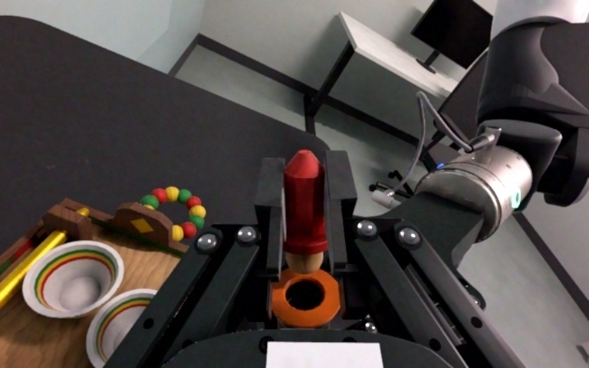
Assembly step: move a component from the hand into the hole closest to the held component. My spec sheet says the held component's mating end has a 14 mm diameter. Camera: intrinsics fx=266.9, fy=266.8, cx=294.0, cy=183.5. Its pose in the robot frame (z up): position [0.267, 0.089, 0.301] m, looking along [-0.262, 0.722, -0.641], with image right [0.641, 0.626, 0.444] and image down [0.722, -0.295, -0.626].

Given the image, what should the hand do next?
Move the component 7.7 mm towards the camera. Then push it straight in.
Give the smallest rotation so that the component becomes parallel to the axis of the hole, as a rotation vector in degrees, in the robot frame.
[0, 1, 0]
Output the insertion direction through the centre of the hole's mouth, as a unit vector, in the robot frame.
[0.53, 0.06, -0.85]
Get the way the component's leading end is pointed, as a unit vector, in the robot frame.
[0.54, 0.06, -0.84]
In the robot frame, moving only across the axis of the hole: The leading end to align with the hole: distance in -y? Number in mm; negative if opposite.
6.1
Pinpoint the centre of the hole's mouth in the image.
(304, 292)
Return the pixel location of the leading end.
(304, 263)
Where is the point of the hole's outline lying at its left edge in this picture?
(284, 291)
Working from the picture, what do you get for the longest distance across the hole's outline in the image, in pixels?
40 px
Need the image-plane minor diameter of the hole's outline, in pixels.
32 px
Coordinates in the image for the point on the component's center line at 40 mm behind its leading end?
(304, 167)
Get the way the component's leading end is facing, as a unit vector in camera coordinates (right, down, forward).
[0.01, 0.90, 0.44]
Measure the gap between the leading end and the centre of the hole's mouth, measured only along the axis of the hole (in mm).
7.1 mm
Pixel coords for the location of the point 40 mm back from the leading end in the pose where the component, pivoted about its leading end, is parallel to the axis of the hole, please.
(306, 168)
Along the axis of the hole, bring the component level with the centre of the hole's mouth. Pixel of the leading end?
(303, 276)
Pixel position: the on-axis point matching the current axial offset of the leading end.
(304, 278)
